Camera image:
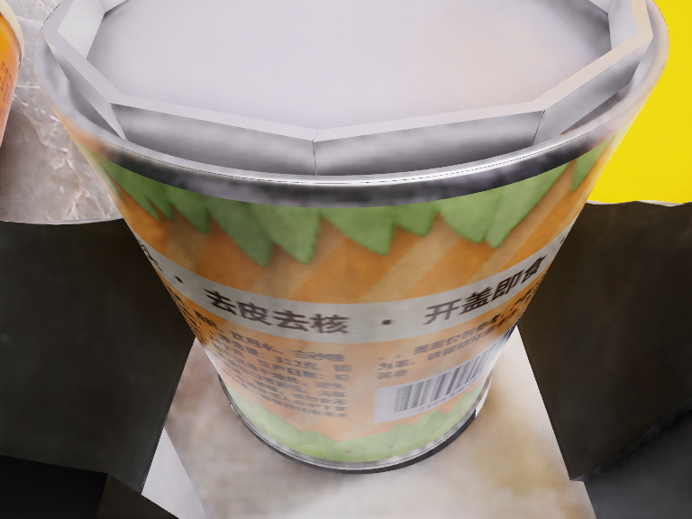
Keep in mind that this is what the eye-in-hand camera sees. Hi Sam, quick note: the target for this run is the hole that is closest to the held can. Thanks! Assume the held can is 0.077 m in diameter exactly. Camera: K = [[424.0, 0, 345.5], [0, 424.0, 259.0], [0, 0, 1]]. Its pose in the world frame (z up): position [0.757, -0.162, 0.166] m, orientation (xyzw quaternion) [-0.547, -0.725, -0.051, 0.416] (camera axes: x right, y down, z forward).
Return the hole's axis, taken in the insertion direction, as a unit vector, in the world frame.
[0.24, 0.66, -0.71]
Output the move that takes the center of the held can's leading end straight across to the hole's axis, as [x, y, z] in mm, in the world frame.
[-0.5, 0.4, 0.2]
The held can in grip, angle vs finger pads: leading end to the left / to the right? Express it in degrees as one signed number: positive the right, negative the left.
-1
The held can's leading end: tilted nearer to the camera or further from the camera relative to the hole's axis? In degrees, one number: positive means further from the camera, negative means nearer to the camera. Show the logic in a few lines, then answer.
Leading end at [353, 321]
50 mm back along its center line: [350, 184]
If it were straight, that would be at [354, 163]
The difference has a component of 19.1 px nearer to the camera
At about 2.72 px/mm, that's 19.1 / 2.72 = 7.0 mm
Its tail end leans asin(7.0 / 50) = 8° that way, so its leading end points further from the camera
Answer: +8
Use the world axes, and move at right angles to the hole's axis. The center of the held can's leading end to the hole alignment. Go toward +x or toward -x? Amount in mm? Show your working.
Move to the right ≈ 0.5 mm, along [-0.04, 0.74, 0.67]
Move further from the camera ≈ 0.5 mm, along [-0.97, 0.13, -0.20]
x: 0.5 × -0.04 + 0.5 × -0.97 = -0.5 mm
Answer: 0.5 mm -x
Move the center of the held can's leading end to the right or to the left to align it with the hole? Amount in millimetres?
0.5 mm right
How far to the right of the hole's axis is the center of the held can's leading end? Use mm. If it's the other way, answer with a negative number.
-0.5
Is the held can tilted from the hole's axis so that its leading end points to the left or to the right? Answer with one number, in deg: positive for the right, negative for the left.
+1
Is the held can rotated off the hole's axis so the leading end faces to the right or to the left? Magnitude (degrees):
1° right
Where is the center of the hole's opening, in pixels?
[355, 334]
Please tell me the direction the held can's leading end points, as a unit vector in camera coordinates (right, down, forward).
[0.03, 0.63, 0.78]
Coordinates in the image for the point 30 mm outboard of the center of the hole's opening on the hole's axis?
[355, 259]
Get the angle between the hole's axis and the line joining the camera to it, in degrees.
37
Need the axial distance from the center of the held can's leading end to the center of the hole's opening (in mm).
6.7
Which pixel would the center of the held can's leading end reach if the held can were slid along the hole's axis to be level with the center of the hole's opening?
[353, 335]
